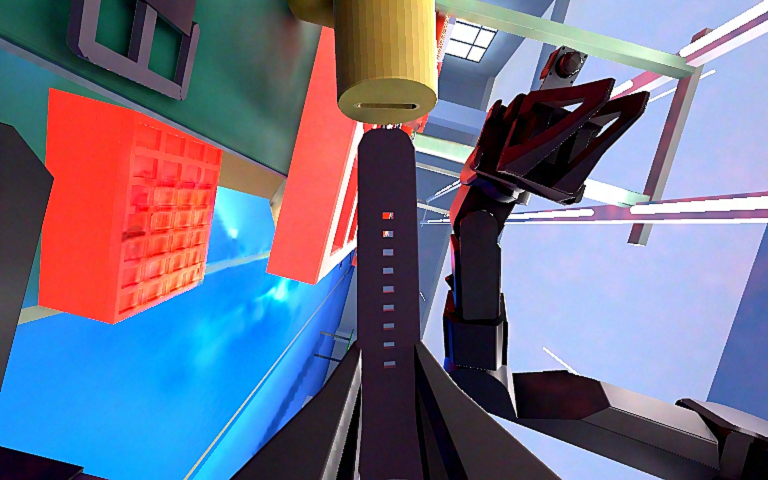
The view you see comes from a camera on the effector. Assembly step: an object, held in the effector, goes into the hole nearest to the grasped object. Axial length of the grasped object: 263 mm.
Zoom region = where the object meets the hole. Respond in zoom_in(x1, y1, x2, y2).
zoom_in(240, 10, 570, 340)
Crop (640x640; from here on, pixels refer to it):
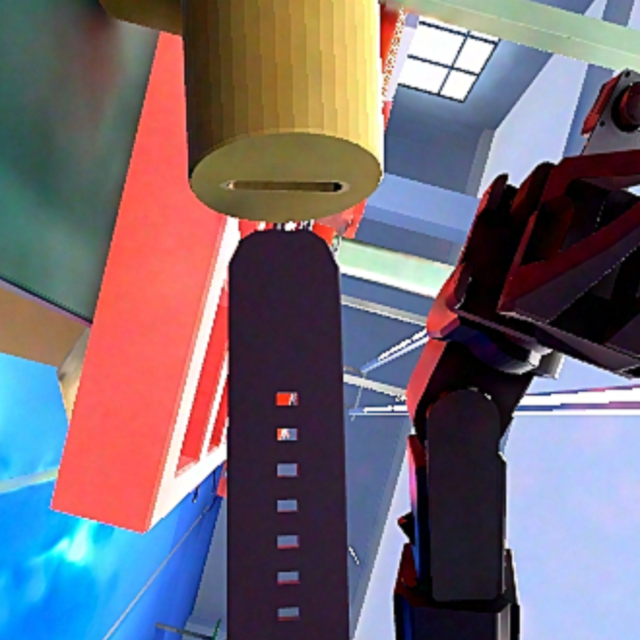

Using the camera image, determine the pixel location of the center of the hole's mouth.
(286, 185)

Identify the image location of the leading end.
(282, 231)

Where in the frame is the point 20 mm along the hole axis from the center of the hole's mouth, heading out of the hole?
(290, 291)

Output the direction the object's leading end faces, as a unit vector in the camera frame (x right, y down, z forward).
[-0.03, -1.00, 0.01]

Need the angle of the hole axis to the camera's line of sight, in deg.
65

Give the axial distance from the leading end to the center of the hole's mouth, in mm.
11

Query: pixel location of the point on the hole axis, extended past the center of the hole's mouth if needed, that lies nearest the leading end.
(288, 242)

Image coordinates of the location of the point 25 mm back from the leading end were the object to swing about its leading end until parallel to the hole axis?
(288, 370)

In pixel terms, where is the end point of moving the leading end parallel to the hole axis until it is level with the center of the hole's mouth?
(280, 171)

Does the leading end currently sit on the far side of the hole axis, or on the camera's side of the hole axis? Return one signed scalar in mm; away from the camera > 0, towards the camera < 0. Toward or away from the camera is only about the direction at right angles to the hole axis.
-6

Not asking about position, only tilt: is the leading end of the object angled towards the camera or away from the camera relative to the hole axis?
Away

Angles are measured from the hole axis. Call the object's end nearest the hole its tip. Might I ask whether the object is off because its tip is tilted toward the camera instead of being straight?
No

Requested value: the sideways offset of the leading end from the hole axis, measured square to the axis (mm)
6
